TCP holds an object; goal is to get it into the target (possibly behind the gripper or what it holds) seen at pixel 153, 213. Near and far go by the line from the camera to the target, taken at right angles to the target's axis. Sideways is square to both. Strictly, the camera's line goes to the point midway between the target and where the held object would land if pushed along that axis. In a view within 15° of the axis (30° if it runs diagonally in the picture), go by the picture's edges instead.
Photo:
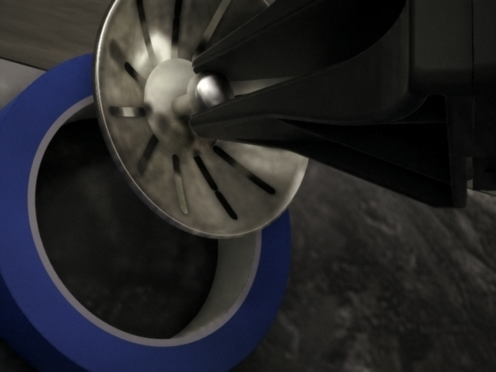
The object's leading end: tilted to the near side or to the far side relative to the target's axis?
near side
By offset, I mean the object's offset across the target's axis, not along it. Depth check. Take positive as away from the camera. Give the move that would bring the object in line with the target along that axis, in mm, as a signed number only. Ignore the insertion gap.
-18
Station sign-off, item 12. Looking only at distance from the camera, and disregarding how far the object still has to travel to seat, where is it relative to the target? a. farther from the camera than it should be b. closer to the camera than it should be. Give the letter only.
a
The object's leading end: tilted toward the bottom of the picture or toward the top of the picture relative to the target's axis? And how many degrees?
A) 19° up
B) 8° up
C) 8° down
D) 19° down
B
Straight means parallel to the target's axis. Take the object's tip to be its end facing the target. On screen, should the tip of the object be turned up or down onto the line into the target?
down
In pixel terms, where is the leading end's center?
(179, 109)
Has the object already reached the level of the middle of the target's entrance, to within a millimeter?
no
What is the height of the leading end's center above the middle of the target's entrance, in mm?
14
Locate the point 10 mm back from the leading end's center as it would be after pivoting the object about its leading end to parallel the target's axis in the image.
(196, 98)
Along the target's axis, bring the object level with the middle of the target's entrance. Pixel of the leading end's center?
(156, 123)
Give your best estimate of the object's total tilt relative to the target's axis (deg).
9
